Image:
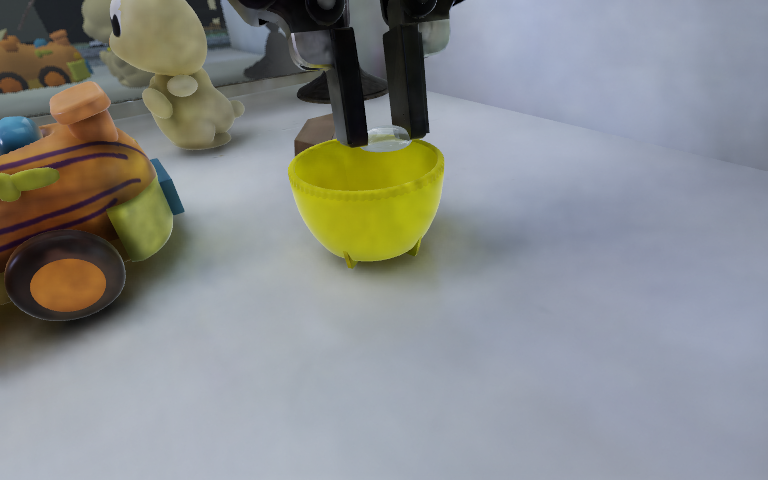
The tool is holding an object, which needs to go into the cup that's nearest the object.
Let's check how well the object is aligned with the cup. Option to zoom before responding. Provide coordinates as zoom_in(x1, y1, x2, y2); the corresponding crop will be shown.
zoom_in(230, 30, 550, 350)
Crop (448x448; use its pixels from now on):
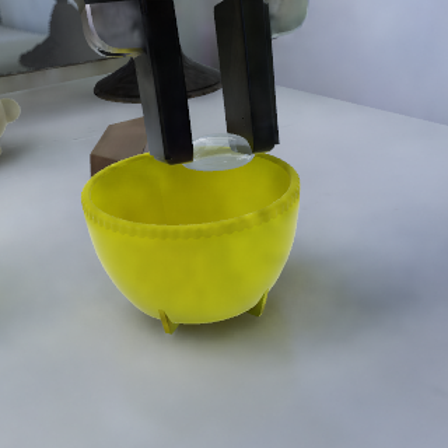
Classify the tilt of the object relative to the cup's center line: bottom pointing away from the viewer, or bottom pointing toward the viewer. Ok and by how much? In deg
Toward, 6°
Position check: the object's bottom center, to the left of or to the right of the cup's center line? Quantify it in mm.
Right, 7.7 mm
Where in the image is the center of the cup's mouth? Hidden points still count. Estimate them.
(190, 180)
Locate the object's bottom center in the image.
(217, 163)
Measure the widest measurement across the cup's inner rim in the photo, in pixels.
201 px
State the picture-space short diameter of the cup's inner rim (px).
75 px
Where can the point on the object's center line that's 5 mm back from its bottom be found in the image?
(216, 144)
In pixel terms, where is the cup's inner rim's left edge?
(90, 187)
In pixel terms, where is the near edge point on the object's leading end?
(219, 173)
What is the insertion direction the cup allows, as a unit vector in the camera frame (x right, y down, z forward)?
[0.06, 0.84, 0.55]
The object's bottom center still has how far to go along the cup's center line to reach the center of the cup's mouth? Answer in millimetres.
3.6 mm
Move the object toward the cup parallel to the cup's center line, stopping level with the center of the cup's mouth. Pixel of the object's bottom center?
(218, 176)
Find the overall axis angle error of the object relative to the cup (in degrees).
6°
